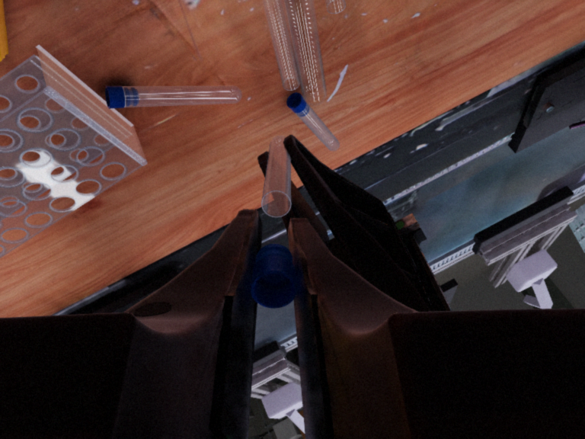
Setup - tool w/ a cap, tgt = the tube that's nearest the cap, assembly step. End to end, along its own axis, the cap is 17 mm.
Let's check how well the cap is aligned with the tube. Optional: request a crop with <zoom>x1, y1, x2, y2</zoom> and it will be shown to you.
<zoom>180, 130, 380, 330</zoom>
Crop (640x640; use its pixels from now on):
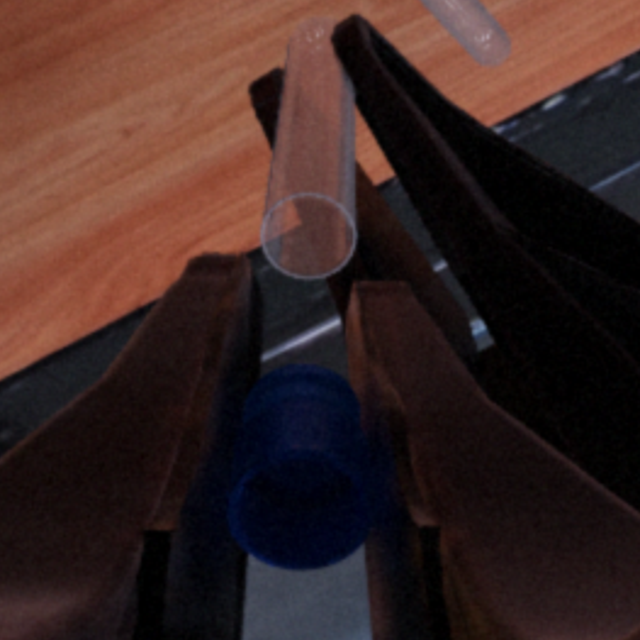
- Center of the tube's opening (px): [308, 237]
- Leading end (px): [302, 404]
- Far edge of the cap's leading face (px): [299, 451]
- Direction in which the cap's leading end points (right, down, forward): [-0.03, -0.48, 0.88]
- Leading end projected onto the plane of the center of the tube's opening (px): [314, 202]
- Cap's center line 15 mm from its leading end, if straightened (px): [296, 499]
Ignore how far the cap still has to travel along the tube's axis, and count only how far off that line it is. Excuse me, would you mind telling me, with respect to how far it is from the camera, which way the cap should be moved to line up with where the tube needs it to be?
Farther from the camera
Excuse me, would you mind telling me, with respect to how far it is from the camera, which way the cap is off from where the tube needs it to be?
Too near the camera
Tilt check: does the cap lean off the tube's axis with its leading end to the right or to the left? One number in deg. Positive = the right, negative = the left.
-2
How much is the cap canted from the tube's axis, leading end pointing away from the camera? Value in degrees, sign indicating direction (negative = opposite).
0
